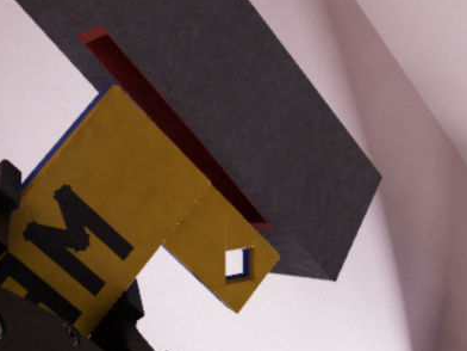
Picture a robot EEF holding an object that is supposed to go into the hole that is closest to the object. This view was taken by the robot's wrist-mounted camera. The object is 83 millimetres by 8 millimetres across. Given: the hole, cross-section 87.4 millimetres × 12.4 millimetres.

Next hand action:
Tilt the object's rear end 6° right and 14° to the near side, pivoting on its leading end. Shift the object 11.0 mm left and 3.0 mm to the far side. Then guide it straight in.
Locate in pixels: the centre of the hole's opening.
[181, 137]
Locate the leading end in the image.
[199, 174]
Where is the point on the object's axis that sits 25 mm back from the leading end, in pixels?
[149, 237]
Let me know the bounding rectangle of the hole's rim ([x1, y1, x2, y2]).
[85, 37, 265, 222]
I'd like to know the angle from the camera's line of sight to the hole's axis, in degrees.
59
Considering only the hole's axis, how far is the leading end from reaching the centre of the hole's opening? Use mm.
10.2 mm
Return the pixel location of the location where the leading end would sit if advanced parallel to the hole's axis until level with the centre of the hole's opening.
[213, 150]
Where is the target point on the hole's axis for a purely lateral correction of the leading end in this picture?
[166, 160]
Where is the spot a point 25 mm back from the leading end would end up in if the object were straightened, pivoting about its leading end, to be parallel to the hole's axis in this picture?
[159, 238]
